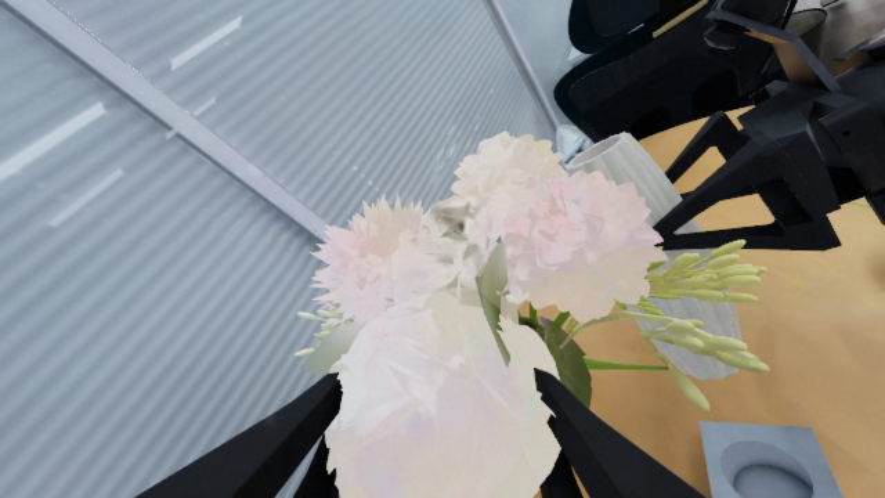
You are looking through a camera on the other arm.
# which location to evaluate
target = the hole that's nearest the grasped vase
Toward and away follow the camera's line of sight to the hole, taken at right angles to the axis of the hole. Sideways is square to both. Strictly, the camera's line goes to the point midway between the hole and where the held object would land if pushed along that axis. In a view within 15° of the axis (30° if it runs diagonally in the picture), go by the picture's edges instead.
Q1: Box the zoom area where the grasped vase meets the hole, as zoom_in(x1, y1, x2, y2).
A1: zoom_in(565, 178, 885, 498)
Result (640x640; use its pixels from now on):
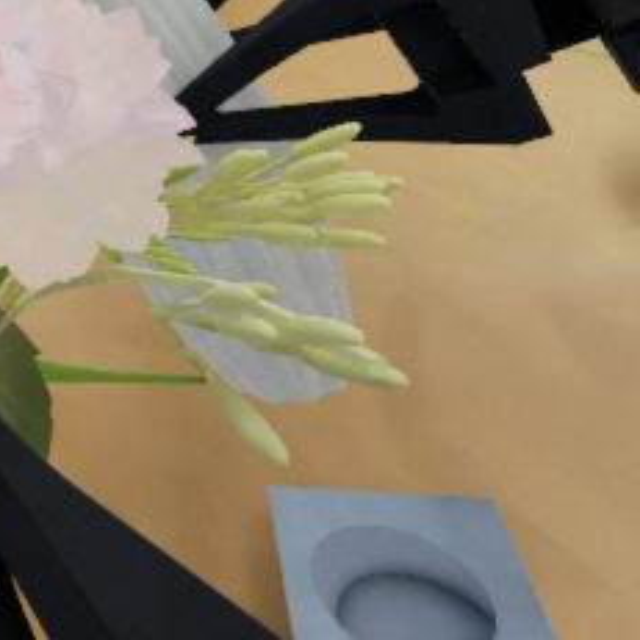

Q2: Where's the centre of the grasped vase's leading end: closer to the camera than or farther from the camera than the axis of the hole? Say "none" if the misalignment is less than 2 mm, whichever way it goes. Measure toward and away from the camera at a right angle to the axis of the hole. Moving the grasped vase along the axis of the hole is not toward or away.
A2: Farther
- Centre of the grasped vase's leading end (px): (280, 358)
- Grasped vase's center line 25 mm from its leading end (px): (259, 317)
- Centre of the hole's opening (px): (394, 589)
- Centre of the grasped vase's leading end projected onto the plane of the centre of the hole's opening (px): (398, 576)
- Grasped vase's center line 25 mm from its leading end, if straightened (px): (259, 317)
